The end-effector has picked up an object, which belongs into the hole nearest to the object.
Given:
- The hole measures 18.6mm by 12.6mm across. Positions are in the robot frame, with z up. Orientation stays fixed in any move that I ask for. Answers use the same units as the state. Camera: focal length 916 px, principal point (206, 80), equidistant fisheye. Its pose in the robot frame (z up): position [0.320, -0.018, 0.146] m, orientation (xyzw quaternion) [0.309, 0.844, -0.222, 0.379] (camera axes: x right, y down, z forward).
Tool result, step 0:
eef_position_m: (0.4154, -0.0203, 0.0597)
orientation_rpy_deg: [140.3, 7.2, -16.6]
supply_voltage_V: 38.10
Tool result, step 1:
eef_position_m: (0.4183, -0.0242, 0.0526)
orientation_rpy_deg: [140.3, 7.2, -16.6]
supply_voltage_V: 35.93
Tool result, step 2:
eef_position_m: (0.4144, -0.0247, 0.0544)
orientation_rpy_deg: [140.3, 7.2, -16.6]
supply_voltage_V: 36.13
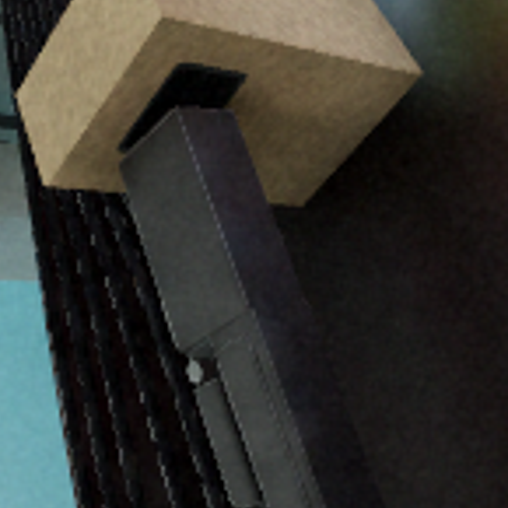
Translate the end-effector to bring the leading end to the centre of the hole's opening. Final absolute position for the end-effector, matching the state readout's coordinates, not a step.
(0.4126, -0.0280, 0.0526)
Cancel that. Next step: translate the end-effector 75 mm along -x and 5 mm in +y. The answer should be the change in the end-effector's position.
(-0.0750, 0.0050, 0.0000)
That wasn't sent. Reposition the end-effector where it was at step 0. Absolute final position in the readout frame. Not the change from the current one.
(0.4154, -0.0203, 0.0597)
